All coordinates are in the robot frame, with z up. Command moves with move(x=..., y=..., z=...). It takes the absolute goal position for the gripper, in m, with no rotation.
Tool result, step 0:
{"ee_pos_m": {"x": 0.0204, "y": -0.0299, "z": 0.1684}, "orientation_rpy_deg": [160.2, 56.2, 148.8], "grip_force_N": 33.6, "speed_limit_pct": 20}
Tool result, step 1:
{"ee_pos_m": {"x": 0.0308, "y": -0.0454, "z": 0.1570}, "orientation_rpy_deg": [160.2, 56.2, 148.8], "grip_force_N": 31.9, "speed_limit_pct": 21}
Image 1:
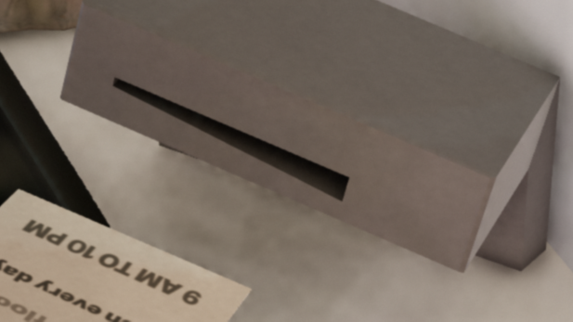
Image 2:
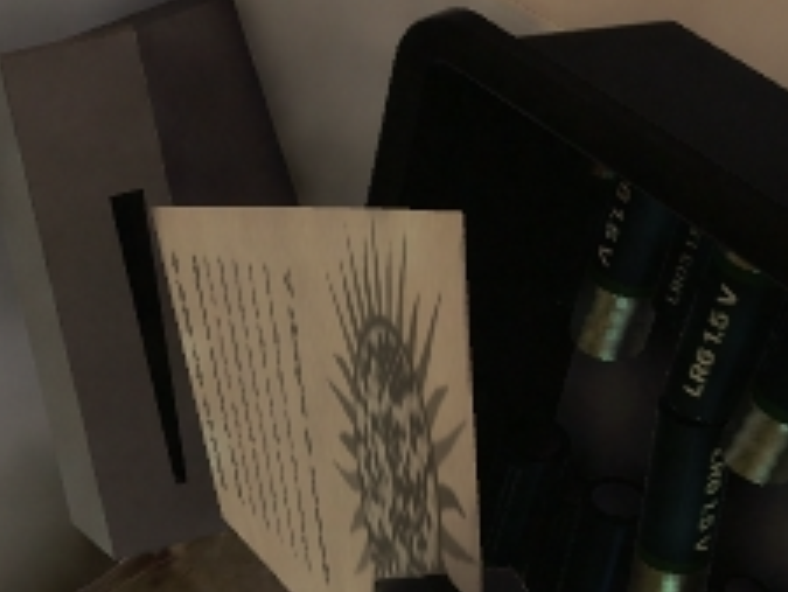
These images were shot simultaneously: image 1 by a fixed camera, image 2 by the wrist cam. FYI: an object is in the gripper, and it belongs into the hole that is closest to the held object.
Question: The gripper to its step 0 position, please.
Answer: move(x=0.0204, y=-0.0299, z=0.1684)
